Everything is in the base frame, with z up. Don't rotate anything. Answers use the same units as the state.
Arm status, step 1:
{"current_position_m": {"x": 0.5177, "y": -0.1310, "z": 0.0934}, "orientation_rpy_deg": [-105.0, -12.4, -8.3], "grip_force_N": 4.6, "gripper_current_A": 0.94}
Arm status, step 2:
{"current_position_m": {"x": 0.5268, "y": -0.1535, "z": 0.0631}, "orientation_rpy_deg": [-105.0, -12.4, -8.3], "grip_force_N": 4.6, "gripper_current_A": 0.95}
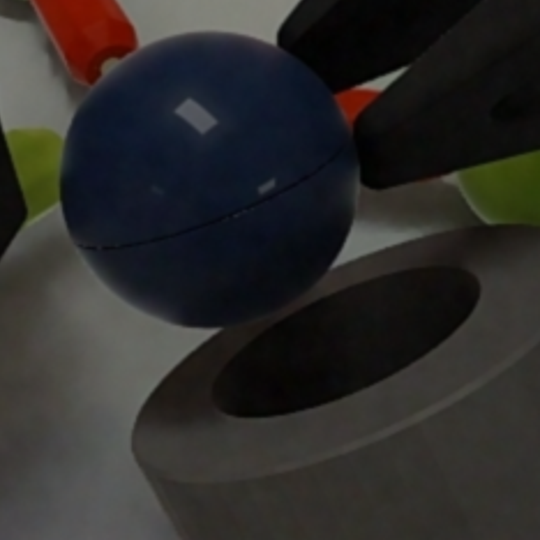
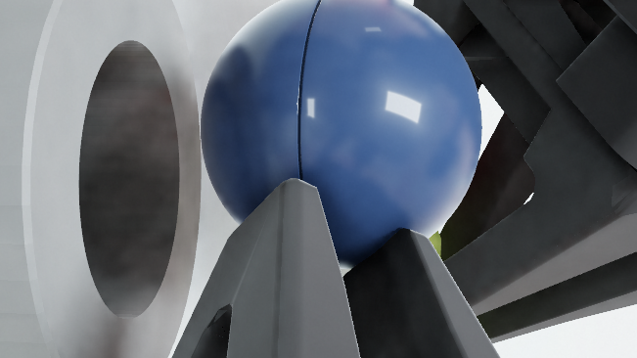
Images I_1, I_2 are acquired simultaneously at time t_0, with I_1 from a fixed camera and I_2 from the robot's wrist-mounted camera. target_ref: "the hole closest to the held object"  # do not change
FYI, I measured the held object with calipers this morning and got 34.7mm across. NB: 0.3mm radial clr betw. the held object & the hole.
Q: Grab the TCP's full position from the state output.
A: {"x": 0.5268, "y": -0.1535, "z": 0.0631}
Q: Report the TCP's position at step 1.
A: {"x": 0.5177, "y": -0.1310, "z": 0.0934}
